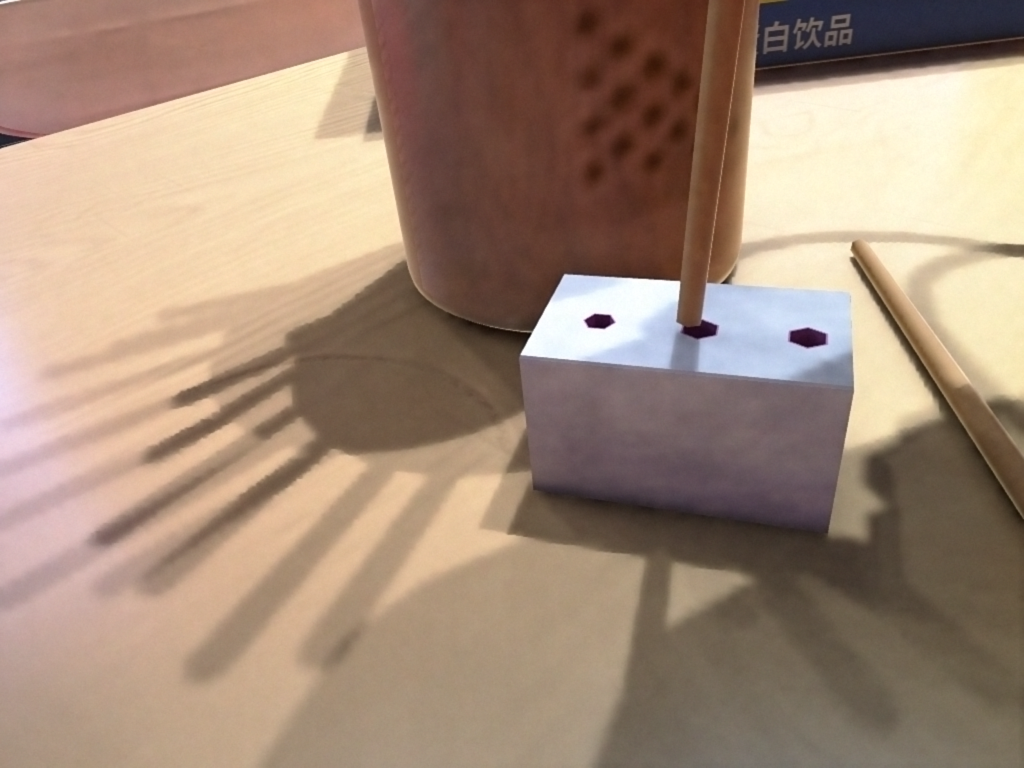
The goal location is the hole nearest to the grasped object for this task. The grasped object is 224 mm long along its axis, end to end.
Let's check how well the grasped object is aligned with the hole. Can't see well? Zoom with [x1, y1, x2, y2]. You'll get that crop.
[580, 200, 760, 380]
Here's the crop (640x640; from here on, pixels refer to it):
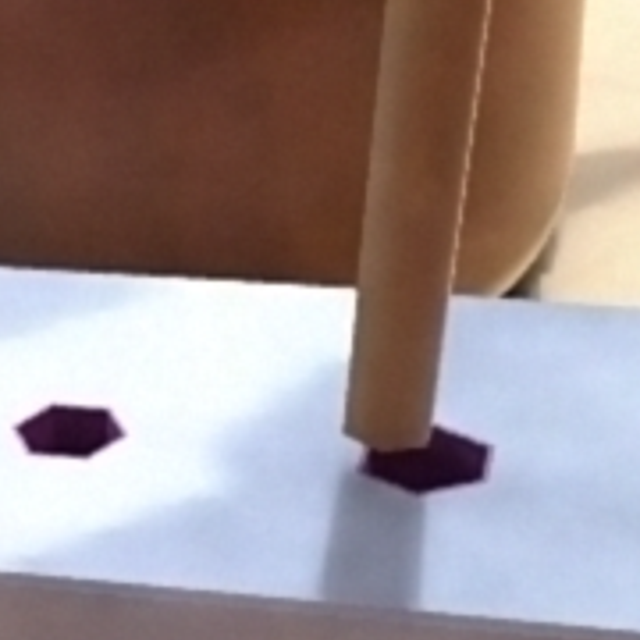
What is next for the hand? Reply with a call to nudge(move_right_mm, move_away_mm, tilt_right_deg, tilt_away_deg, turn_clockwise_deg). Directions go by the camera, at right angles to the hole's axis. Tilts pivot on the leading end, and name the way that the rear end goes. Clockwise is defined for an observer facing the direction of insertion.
nudge(1.9, 0.9, -4, -2, 0)
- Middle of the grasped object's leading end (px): (387,428)
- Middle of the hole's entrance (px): (425,459)
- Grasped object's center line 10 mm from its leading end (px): (409,245)
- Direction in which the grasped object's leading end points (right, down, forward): [0.02, 0.83, 0.56]
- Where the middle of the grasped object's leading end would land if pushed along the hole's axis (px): (386,467)
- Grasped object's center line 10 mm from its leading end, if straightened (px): (394,248)
